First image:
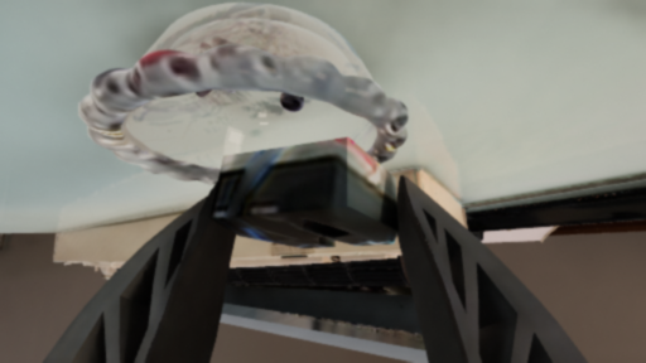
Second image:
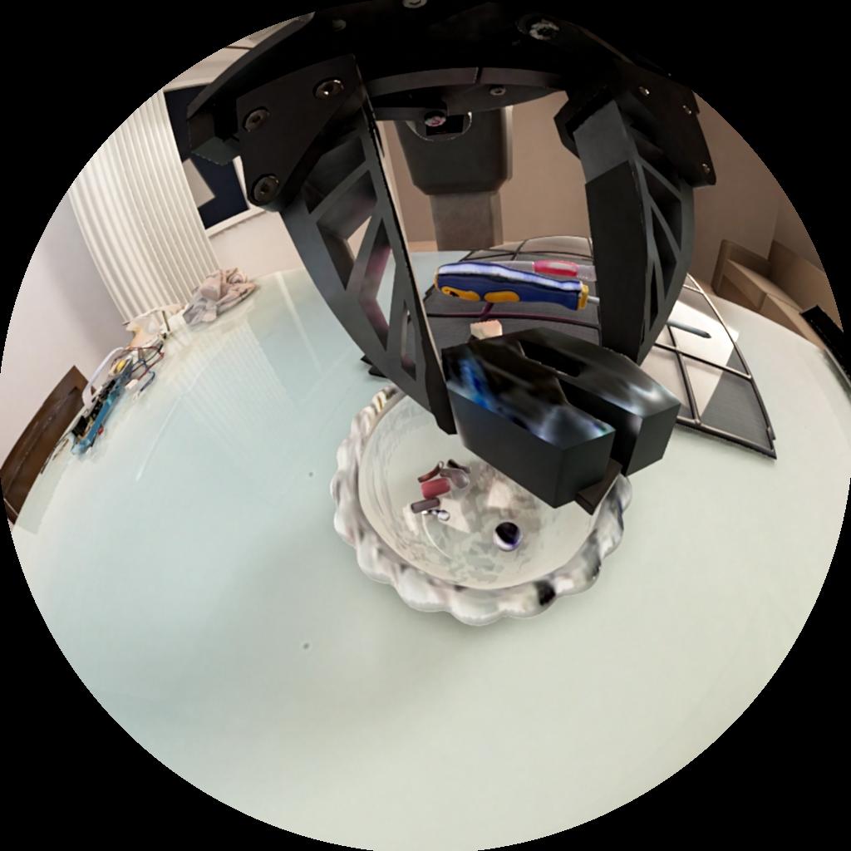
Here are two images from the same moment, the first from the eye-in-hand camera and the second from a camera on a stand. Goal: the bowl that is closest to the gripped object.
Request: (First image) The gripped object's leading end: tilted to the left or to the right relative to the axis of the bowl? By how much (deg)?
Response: 3 degrees right
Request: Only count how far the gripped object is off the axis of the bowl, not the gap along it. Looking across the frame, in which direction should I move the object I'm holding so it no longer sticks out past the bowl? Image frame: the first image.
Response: To the left.
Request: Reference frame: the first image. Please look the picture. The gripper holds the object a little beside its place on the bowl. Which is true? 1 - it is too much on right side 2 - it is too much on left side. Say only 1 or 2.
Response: 1
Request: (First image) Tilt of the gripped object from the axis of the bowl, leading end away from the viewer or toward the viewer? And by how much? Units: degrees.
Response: 9 degrees away
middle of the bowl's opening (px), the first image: (265, 157)
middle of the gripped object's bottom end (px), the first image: (320, 182)
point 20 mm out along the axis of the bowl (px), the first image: (264, 220)
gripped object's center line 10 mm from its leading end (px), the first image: (320, 212)
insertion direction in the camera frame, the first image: [-0.04, -0.97, 0.23]
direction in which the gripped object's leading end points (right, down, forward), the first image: [0.00, -0.92, 0.39]
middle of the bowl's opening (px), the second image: (482, 448)
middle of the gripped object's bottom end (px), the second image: (547, 426)
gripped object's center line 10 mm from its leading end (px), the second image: (550, 393)
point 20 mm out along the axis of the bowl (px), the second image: (481, 396)
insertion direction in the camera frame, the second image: [0.15, 0.65, 0.74]
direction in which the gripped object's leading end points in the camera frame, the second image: [0.18, 0.77, 0.62]
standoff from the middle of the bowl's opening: 0.008 m
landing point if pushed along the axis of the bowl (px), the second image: (543, 445)
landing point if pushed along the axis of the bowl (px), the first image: (319, 157)
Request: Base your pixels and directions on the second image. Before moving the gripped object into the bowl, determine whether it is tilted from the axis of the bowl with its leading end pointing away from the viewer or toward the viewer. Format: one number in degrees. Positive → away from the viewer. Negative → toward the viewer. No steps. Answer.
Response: -9
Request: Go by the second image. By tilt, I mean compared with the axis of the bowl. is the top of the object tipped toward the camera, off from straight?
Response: no
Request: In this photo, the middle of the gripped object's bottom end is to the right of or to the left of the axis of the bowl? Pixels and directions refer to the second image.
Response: right
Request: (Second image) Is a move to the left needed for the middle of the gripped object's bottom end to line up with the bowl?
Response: yes
